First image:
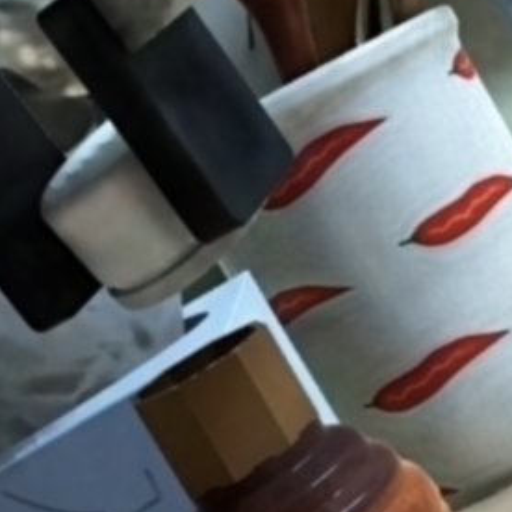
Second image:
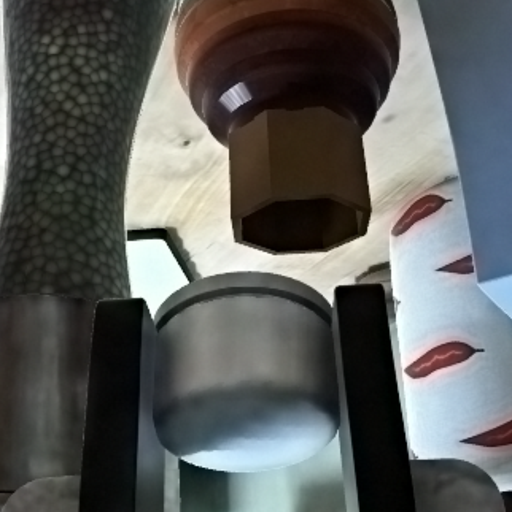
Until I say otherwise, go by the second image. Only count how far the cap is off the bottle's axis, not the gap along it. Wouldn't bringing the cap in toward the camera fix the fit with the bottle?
Yes

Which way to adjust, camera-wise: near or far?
Near.

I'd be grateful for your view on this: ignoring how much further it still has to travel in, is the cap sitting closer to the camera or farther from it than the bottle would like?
farther

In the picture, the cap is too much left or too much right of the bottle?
Too much left

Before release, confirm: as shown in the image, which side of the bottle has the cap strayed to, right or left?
Left

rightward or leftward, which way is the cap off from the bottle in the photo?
leftward

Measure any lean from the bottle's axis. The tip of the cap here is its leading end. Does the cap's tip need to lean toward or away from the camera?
It needs to lean toward the camera.

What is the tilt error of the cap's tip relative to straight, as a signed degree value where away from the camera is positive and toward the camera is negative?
+19.7°

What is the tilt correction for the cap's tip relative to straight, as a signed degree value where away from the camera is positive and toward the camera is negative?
-19.7°
